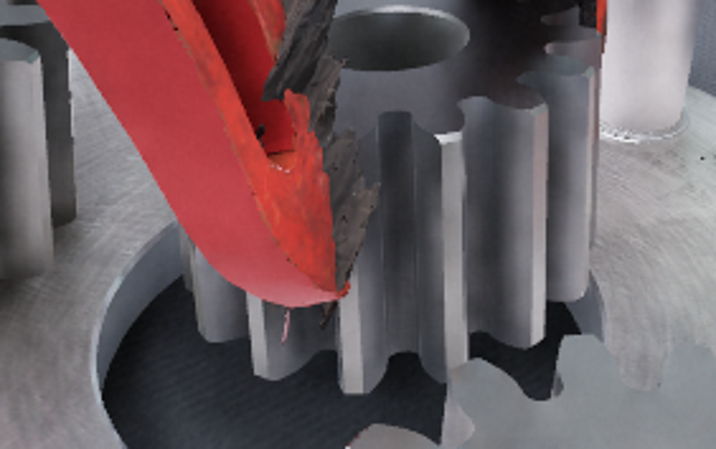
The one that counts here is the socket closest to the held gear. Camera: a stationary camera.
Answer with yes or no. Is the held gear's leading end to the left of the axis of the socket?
no
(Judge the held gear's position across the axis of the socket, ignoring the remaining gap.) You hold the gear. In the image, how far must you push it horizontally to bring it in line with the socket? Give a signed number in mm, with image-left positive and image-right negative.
+2.9 mm
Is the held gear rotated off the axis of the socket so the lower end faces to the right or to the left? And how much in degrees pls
6 degrees right
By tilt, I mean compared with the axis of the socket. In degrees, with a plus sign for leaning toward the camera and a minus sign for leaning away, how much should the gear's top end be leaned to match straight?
+4°
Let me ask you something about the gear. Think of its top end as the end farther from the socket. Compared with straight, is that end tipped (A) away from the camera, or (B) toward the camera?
A
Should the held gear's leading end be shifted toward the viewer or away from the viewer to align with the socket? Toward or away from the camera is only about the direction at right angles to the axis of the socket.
toward
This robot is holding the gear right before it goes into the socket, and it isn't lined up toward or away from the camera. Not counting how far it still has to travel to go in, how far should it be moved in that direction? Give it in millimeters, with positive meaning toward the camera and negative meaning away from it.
+4.4 mm
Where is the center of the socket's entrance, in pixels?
(365, 308)
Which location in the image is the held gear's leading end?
(398, 251)
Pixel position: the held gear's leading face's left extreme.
(190, 264)
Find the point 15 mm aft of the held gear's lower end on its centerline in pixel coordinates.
(393, 127)
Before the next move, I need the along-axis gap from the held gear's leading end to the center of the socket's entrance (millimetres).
3.9
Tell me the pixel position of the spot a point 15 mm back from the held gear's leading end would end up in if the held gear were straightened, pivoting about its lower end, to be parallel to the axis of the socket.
(408, 133)
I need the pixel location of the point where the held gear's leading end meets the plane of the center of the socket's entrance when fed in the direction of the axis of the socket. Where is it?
(395, 280)
